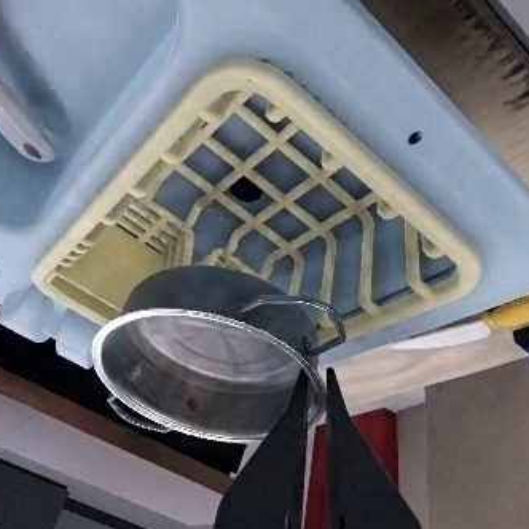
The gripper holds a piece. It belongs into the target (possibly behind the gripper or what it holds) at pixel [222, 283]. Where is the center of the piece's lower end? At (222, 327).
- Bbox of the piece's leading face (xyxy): [133, 262, 315, 379]
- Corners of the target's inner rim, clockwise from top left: (239, 72), (478, 282), (214, 385), (36, 284)
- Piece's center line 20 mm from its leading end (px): (212, 364)
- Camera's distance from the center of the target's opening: 21.9 cm
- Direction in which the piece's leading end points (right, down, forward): [0.17, -0.64, 0.75]
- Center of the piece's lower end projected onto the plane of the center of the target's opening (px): (227, 311)
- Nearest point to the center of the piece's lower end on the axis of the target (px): (217, 300)
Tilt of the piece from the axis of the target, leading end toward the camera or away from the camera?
Away
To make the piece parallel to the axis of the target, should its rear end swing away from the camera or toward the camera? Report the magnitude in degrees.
4 deg away
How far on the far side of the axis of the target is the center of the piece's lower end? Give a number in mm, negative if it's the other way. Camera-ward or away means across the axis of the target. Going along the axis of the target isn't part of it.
20.8
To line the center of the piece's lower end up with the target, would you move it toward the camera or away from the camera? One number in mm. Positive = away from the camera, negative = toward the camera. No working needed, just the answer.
-20.8
